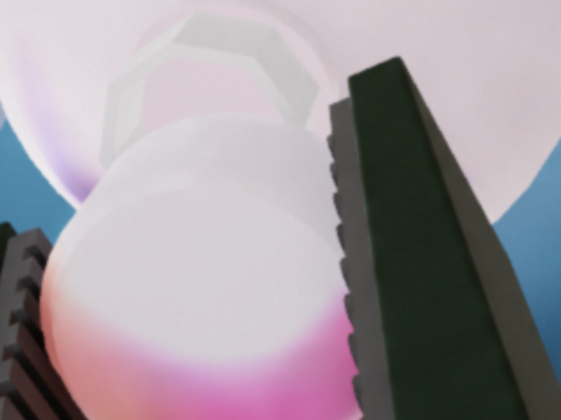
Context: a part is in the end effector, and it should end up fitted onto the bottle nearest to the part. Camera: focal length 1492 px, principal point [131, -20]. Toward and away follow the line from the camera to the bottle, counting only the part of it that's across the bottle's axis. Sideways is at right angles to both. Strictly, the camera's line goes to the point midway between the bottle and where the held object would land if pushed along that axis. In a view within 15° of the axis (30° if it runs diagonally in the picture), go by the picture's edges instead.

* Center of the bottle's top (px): [200, 143]
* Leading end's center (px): [236, 258]
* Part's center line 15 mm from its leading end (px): [209, 326]
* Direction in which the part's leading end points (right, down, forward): [0.21, -0.18, 0.96]
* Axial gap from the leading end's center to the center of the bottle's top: 24.9 mm
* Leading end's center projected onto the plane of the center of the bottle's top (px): [281, 155]
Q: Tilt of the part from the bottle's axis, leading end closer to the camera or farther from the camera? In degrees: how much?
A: Farther, 5.0°
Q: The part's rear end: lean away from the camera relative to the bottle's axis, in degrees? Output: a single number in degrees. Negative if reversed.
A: -5.0
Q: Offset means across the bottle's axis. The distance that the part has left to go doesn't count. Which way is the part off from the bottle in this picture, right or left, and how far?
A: Right, 8.0 mm
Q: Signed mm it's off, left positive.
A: -8.0 mm
